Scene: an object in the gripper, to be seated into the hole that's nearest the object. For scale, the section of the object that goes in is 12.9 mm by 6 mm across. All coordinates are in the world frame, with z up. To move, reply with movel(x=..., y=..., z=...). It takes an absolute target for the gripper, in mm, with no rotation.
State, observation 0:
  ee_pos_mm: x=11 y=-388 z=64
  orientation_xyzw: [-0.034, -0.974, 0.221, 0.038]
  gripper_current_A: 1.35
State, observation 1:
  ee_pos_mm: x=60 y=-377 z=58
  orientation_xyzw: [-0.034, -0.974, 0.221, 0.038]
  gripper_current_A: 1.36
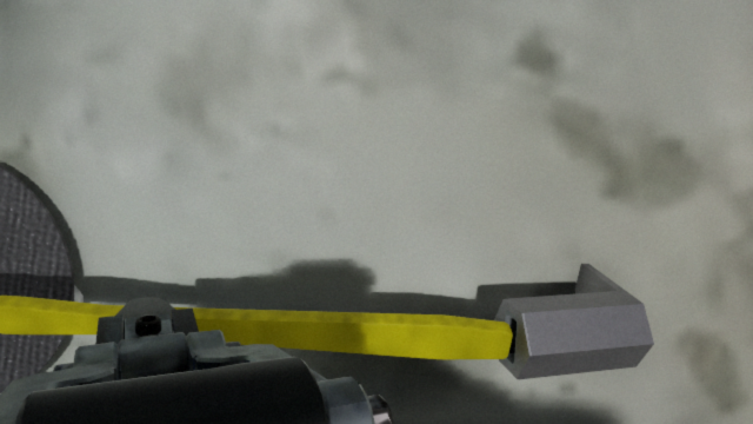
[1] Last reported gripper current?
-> 1.36 A
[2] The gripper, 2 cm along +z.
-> movel(x=60, y=-377, z=78)
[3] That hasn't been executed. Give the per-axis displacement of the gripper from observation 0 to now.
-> x=49 y=11 z=-6
